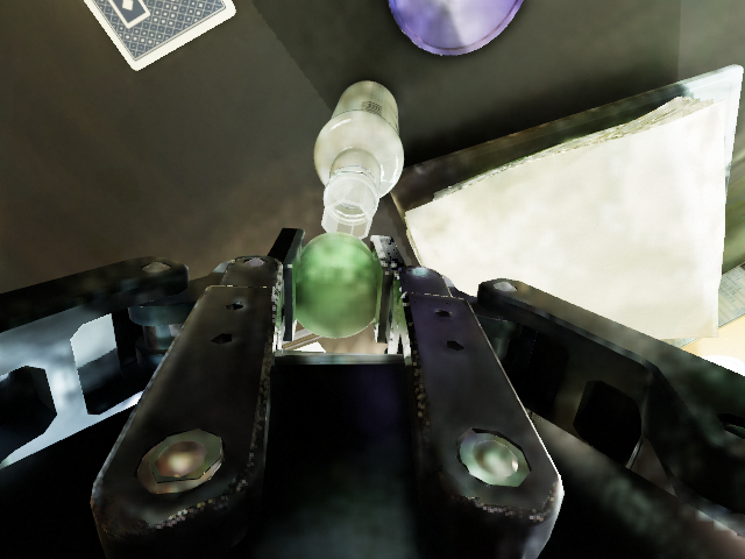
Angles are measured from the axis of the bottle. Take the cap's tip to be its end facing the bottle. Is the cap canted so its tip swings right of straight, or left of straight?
Left
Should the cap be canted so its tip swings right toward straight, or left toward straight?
Right
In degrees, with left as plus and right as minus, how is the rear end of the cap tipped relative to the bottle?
-5°
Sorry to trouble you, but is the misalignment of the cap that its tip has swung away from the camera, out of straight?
Yes
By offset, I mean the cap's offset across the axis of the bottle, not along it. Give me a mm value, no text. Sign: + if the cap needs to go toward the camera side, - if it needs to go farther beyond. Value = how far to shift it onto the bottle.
-1.5
